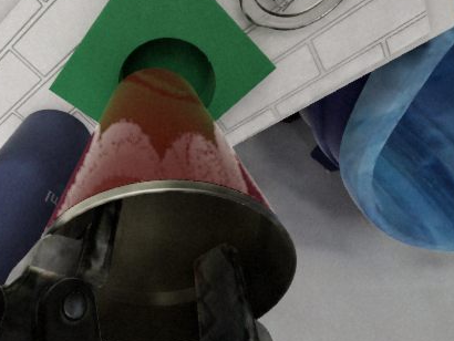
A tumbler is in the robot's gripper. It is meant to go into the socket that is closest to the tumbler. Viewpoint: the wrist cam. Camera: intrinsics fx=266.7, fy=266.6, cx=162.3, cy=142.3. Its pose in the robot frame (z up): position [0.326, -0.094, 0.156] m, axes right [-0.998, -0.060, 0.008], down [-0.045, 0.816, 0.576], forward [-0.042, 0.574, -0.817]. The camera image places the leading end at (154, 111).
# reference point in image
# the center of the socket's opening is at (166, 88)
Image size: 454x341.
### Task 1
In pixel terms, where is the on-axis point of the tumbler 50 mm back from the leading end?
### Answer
(156, 144)
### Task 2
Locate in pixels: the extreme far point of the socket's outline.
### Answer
(166, 129)
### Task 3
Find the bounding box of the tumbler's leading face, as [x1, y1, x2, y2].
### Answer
[110, 67, 198, 148]
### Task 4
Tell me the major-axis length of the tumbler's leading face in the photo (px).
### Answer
88 px
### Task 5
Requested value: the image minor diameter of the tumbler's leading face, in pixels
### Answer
80 px
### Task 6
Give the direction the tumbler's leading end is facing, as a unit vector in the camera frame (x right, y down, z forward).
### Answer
[-0.05, -0.52, 0.85]
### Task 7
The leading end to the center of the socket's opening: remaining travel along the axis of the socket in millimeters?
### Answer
4.8 mm
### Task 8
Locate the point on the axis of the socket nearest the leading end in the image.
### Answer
(167, 90)
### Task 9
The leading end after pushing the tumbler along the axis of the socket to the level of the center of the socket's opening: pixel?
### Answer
(154, 108)
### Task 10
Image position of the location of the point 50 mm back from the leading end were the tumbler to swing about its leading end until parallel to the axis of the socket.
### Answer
(153, 149)
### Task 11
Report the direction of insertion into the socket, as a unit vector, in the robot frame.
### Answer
[0.00, 0.00, -1.00]
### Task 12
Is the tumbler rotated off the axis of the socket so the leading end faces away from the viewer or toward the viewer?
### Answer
away
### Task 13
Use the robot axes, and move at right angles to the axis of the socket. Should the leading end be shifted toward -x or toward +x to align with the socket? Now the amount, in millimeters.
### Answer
-x, 8.6 mm
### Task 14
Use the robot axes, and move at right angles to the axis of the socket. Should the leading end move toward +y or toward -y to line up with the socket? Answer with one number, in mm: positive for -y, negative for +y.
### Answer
+17.8
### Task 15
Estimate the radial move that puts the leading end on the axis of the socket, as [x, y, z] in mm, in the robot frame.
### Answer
[-8.6, -17.8, 0.0]
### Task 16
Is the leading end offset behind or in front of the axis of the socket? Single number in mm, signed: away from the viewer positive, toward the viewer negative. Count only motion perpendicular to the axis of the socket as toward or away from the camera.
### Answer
+17.3
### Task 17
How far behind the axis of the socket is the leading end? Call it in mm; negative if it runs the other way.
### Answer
+17.3
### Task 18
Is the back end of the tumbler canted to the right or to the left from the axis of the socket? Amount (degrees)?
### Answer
right, 3°
